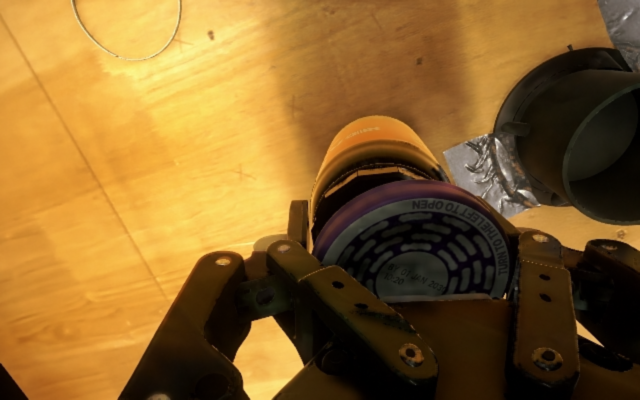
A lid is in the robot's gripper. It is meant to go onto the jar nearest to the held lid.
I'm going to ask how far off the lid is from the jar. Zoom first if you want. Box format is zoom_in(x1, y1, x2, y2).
zoom_in(180, 50, 530, 400)
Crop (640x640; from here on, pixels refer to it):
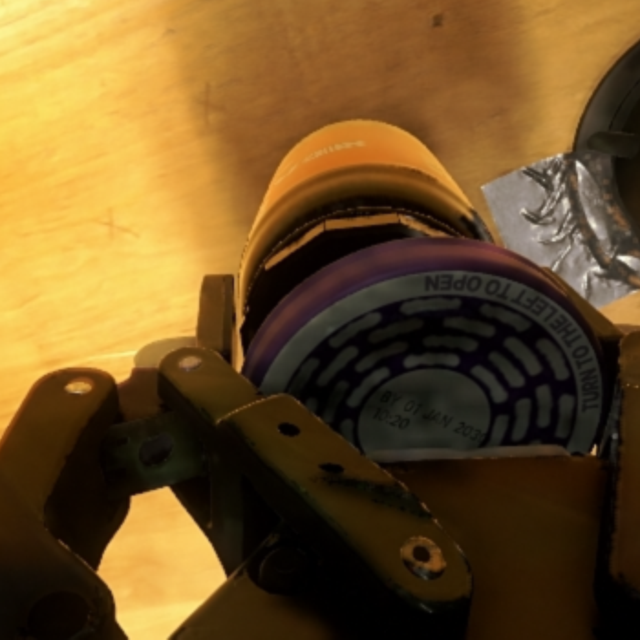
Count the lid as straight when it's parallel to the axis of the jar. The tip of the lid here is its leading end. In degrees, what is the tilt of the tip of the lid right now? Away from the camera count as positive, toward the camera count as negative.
-6.5°
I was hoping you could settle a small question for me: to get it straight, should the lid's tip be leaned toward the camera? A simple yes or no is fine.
No
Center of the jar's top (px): (373, 351)
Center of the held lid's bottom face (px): (413, 398)
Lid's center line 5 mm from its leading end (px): (420, 415)
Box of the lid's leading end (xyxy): [236, 235, 591, 529]
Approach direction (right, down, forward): [0.11, -0.35, 0.93]
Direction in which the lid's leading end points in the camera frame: [-0.03, -0.43, 0.90]
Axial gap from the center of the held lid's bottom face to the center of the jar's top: 22.6 mm
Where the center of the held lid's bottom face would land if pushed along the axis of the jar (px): (402, 345)
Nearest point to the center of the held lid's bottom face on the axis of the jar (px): (379, 405)
